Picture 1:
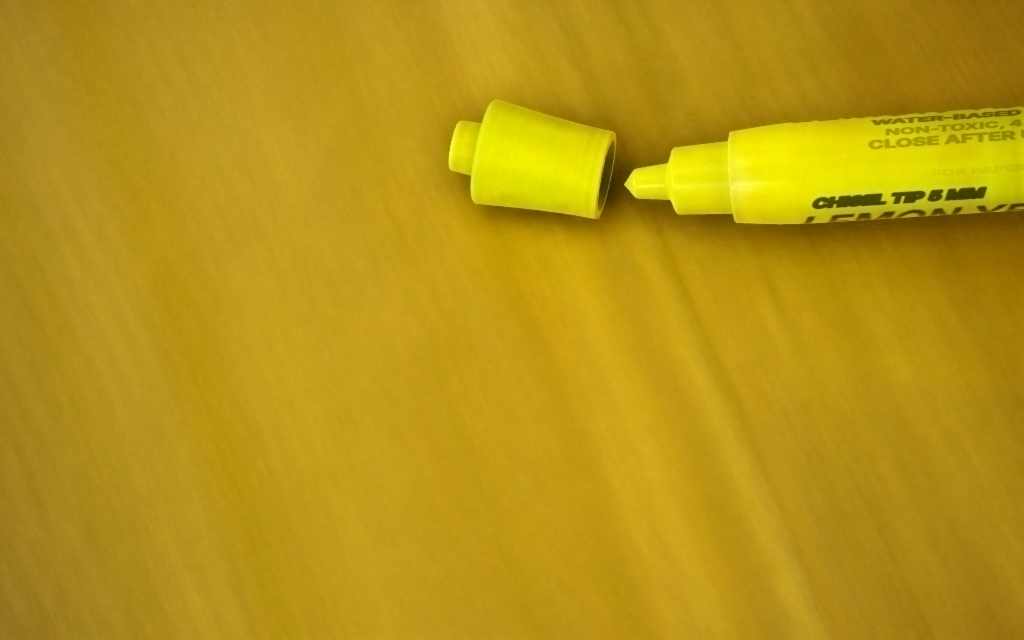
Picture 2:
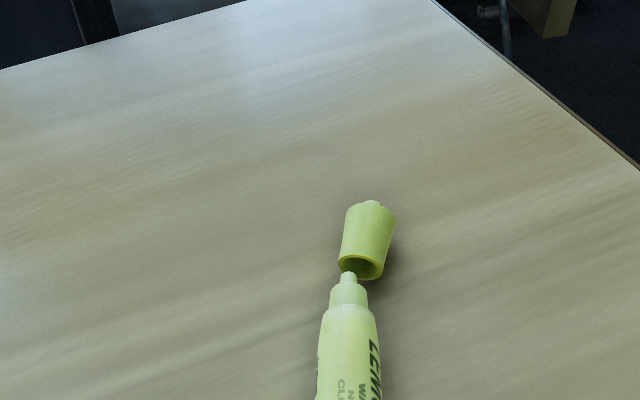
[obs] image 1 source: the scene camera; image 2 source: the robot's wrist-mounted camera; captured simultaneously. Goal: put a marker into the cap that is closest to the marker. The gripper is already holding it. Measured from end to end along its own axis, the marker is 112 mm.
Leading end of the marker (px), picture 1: (624, 184)
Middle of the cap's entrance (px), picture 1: (606, 175)
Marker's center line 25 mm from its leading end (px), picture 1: (766, 174)
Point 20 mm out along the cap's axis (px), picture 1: (717, 197)
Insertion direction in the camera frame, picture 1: [-0.97, -0.20, 0.14]
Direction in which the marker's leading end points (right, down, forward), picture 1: [-0.99, 0.06, 0.16]
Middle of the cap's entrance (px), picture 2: (359, 268)
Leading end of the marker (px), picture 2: (348, 272)
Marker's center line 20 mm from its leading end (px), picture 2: (348, 322)
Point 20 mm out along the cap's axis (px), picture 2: (347, 320)
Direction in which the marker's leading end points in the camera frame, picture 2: [0.05, -0.64, 0.76]
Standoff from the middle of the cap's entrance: 0.0039 m
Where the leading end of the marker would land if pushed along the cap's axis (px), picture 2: (350, 262)
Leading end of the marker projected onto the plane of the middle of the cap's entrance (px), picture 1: (602, 180)
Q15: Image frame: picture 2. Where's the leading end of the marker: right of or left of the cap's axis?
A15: Left
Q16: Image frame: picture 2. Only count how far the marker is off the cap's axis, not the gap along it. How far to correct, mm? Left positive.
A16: -3.4 mm
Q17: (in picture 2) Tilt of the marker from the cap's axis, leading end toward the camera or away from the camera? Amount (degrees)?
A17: 11 degrees away
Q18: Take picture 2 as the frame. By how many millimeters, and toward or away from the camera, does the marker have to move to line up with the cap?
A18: 2.2 mm away from the camera.
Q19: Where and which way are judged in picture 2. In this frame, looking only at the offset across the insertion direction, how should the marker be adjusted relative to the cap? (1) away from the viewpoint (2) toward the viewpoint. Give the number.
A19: 1
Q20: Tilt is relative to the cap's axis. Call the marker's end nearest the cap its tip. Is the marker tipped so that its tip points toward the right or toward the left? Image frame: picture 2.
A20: Its tip points toward the left.
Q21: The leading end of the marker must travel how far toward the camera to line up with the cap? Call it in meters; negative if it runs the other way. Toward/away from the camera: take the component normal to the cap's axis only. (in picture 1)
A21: -0.0039
